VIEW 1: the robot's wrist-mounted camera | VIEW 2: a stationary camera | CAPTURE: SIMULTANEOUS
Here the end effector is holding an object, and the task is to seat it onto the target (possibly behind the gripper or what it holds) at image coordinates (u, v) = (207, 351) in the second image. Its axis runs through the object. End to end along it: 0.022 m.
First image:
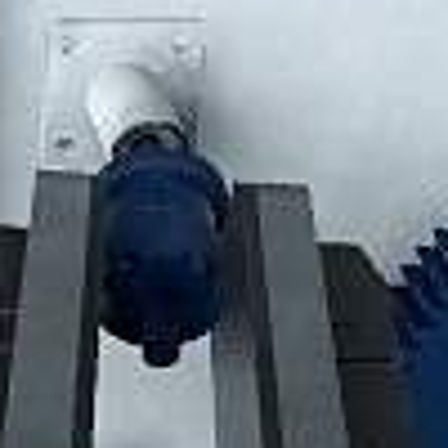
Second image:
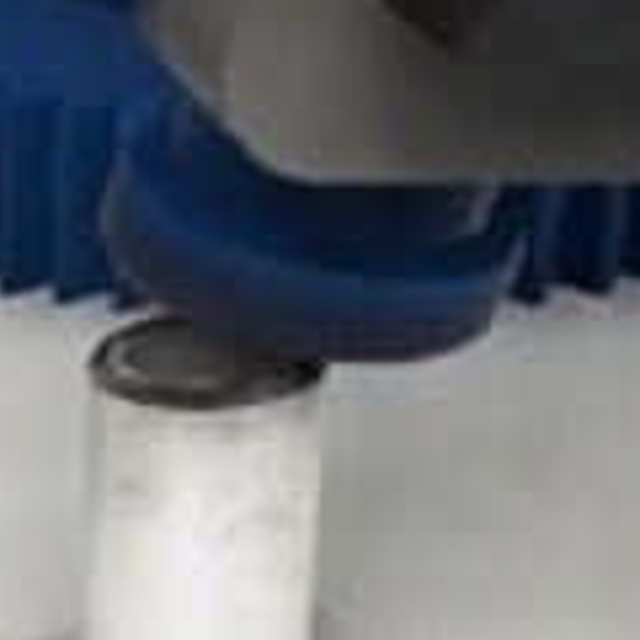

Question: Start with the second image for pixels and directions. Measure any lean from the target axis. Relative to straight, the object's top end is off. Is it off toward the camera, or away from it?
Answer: toward

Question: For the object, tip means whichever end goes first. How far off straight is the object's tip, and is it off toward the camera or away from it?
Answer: 3°, away from the camera

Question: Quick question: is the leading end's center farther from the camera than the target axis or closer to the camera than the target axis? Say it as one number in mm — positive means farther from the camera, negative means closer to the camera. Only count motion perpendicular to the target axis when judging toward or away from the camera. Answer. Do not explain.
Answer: 2.0

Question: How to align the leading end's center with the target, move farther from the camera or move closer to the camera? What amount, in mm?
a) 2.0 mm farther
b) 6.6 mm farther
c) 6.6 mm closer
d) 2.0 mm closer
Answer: d

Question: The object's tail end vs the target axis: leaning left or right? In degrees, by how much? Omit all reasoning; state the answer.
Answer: 15° right

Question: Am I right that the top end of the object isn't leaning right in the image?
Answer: No
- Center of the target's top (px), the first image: [151, 159]
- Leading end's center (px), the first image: [157, 198]
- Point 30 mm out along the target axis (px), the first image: [222, 323]
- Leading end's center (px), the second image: [292, 274]
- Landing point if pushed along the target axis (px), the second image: [289, 329]
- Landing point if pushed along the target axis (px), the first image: [153, 188]

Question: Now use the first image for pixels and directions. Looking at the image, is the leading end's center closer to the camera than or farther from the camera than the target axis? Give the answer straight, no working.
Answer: Farther

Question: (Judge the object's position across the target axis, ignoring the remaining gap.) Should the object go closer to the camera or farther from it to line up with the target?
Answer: Closer
